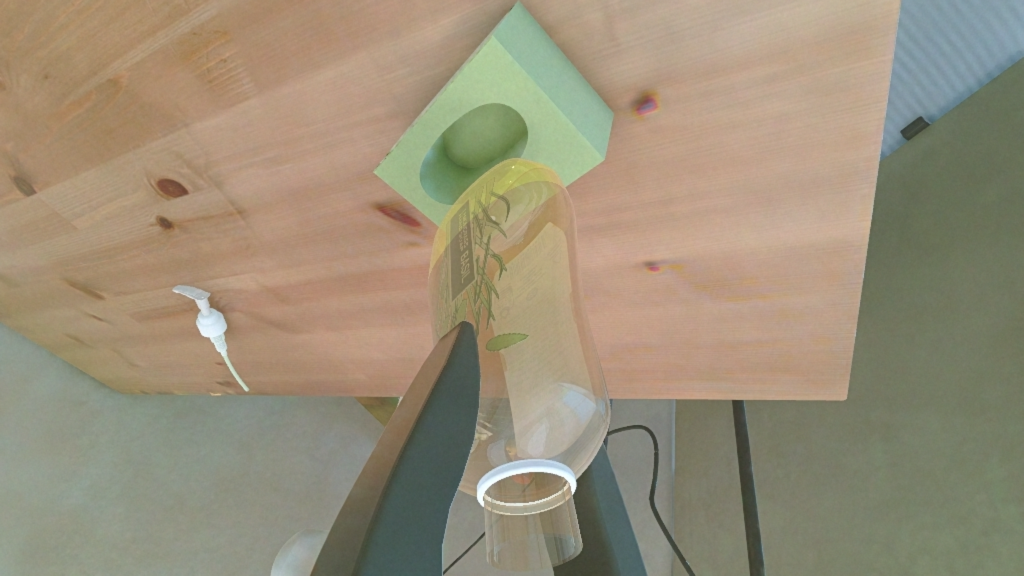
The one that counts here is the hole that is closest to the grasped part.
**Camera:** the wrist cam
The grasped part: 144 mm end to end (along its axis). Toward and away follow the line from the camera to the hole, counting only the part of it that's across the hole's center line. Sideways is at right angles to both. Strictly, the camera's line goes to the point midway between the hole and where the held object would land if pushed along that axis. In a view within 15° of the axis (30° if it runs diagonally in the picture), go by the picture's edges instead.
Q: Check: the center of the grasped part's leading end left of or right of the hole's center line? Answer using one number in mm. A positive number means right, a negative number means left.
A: 22.0
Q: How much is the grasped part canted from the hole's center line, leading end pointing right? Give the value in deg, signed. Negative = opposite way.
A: -14
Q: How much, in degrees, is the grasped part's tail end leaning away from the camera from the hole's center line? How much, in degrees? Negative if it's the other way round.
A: -15
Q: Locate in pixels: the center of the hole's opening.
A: [469, 159]
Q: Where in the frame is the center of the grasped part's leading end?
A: [492, 215]
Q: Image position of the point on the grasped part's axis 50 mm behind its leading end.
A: [499, 284]
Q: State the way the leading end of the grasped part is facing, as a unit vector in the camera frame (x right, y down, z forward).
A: [-0.09, -0.65, 0.76]
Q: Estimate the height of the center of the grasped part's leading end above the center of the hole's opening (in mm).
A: 40.4 mm
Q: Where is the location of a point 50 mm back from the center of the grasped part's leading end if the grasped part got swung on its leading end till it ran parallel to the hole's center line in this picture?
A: [457, 294]
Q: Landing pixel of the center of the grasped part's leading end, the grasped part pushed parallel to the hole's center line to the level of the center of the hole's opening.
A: [512, 168]
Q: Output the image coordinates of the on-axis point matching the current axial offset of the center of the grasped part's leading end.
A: [443, 205]
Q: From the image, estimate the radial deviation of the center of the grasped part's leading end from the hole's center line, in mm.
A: 23.5 mm
